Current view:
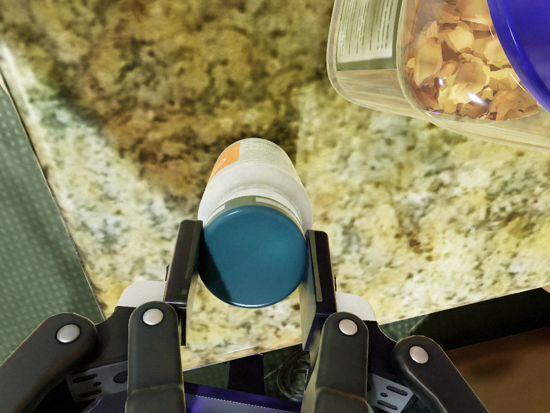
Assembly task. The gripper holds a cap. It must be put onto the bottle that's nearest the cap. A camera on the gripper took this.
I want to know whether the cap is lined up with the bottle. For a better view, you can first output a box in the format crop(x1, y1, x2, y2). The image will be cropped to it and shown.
crop(170, 150, 340, 320)
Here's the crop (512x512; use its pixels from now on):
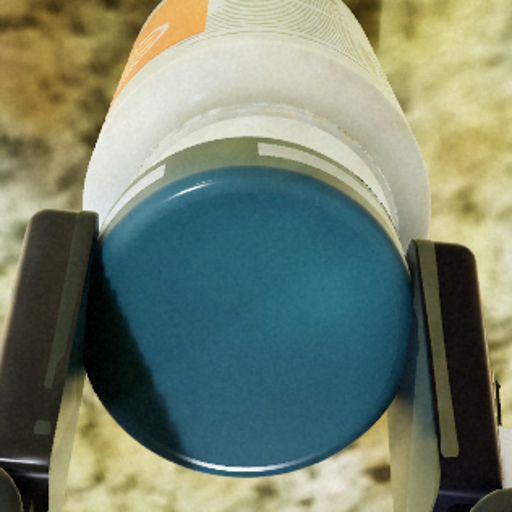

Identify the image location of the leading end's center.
[247, 285]

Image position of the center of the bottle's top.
[261, 280]

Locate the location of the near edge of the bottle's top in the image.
[256, 140]

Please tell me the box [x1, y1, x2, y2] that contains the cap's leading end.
[89, 135, 403, 425]

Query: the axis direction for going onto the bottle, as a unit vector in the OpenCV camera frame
[-0.06, -0.31, 0.95]

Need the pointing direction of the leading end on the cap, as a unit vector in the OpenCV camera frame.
[-0.06, -0.31, 0.95]

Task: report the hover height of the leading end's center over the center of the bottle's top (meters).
0.0027 m

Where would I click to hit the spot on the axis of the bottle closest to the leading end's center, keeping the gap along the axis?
[261, 288]

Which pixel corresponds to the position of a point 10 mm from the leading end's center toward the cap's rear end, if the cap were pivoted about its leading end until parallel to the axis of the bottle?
[248, 319]

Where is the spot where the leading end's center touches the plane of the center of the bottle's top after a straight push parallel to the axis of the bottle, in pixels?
[247, 277]

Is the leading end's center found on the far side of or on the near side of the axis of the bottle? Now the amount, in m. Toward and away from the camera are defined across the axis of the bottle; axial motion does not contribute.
near side, 0.0005 m

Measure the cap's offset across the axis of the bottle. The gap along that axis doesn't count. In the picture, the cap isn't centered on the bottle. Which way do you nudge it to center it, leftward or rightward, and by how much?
Rightward, 1.7 mm

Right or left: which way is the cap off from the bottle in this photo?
It's off to the left.

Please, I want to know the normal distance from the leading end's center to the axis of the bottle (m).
0.0018 m
